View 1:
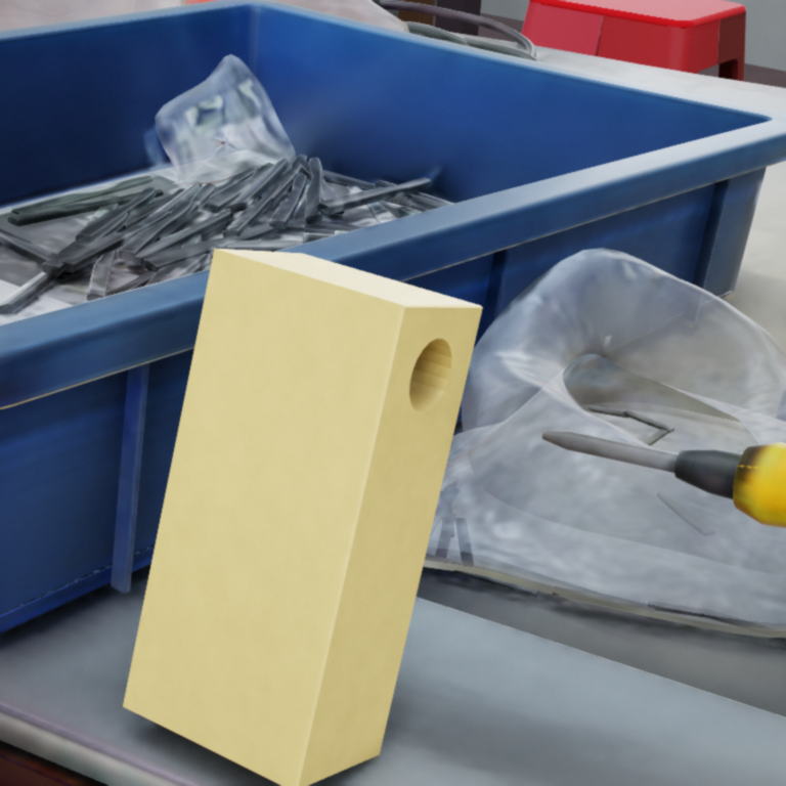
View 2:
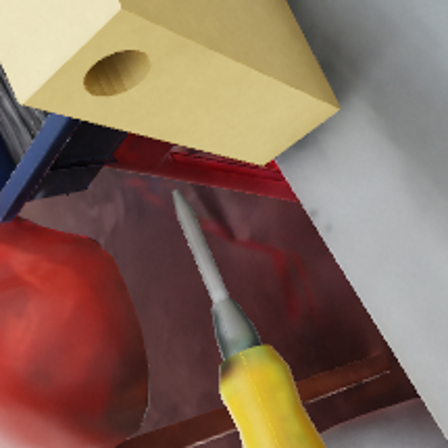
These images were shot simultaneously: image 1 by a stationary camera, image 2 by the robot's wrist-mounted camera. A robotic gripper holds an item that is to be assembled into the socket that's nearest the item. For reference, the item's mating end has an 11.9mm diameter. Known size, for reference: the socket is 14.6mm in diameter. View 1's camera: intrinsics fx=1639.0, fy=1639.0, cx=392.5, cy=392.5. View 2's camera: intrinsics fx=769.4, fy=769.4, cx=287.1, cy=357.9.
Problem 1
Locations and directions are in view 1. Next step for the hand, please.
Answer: Swing the item's tail end 6° down in the image, pivoting on its leading end. Shift the item 4 mm up in the image. Then guide it straight in.

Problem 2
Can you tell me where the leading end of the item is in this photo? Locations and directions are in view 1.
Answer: [544, 435]

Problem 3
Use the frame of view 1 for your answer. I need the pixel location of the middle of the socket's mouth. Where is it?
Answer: [430, 375]

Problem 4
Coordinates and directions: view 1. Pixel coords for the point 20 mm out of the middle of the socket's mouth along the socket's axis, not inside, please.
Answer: [522, 405]

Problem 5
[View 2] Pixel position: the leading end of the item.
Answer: [176, 191]

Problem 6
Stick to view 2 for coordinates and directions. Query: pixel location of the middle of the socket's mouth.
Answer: [117, 74]

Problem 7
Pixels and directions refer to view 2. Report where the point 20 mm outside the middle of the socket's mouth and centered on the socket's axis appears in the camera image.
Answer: [157, 158]

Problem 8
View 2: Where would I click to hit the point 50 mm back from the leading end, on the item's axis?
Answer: [269, 414]

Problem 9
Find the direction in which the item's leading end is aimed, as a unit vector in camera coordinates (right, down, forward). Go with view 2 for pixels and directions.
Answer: [-0.38, -0.89, 0.23]

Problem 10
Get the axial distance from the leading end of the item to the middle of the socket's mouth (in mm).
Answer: 26 mm

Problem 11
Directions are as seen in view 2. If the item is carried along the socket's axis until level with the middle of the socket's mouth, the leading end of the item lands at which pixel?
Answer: [125, 82]

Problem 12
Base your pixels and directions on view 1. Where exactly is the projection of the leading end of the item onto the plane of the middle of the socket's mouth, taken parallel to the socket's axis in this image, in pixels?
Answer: [422, 395]

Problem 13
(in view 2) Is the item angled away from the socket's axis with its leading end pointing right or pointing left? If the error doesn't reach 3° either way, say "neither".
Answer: neither
